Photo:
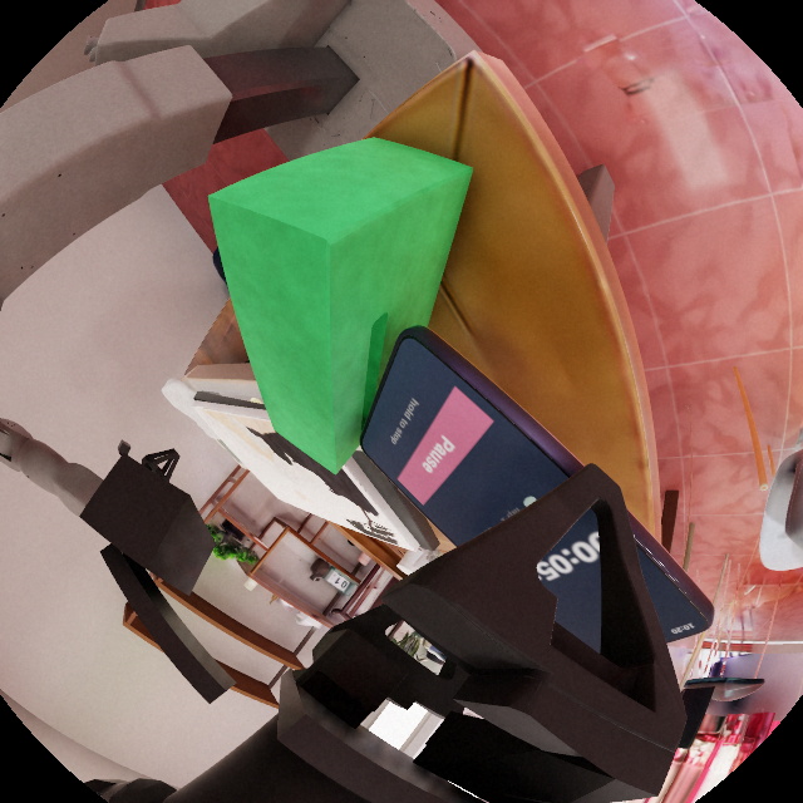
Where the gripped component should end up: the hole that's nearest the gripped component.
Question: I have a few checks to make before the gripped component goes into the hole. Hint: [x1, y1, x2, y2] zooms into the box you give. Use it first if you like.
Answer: [260, 170, 740, 650]
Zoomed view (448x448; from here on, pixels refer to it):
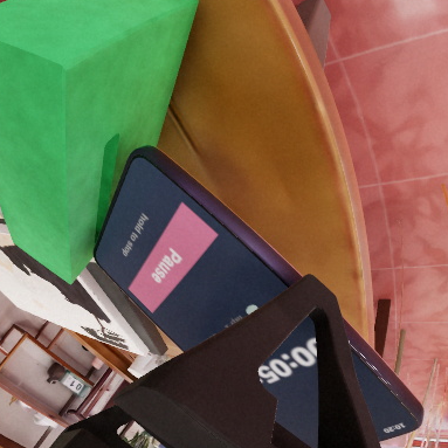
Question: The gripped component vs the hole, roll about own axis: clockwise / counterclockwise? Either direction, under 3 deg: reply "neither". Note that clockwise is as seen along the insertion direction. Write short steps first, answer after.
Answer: Across its leading end, its midline runs from (106, 210) to (119, 203)
Matched to the hole, that would run from (106, 211) to (119, 201)
So it's rolled about 13° clockwise
Final answer: clockwise
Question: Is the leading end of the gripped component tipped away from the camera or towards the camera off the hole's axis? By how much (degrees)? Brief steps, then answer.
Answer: If it were straight, the gripped component would be seen about 76° from end-on
It's seen about 69° from end-on
Its tail end leans 76 - 69 = 7° towards the camera, so its leading end points away from the camera
Final answer: away, 7 deg
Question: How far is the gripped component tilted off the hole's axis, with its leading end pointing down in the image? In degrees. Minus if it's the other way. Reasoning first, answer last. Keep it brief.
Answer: Leading end at (112, 206)
50 mm back along its center line: (193, 284)
If it were straight, that would be at (207, 265)
The difference has a component of 23.4 px down in the image
At about 2.34 px/mm, that's 23.4 / 2.34 = 10.0 mm
Its tail end leans asin(10.0 / 50) = 12° that way, so its leading end points up in the image
Final answer: -12
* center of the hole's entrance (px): (104, 200)
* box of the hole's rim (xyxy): [94, 133, 118, 246]
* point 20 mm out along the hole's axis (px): (141, 223)
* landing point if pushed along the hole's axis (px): (105, 201)
